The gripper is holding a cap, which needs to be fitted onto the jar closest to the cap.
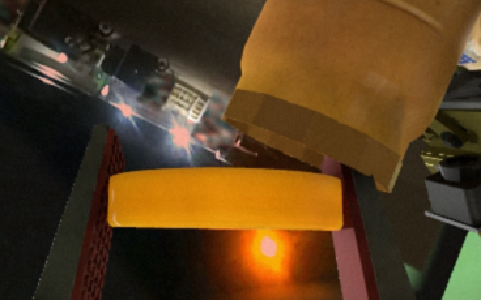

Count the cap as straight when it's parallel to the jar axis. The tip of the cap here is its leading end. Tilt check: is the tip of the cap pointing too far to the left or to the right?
left

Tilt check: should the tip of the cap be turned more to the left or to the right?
right

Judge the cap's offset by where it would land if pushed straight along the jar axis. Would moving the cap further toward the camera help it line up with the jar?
No

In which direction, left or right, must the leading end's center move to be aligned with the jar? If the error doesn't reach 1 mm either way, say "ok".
Right

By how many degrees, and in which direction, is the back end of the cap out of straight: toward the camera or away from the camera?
7°, toward the camera

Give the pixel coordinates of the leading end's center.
(223, 183)

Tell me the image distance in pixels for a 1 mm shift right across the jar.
2.7

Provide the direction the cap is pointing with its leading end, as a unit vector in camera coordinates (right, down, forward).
[0.02, -0.96, 0.28]

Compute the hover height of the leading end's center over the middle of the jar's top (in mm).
21.4

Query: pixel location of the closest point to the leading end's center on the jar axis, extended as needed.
(277, 206)

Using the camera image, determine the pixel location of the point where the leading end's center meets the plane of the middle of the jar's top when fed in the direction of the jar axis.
(250, 125)

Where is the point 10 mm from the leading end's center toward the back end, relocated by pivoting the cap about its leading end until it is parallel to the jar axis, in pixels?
(211, 210)
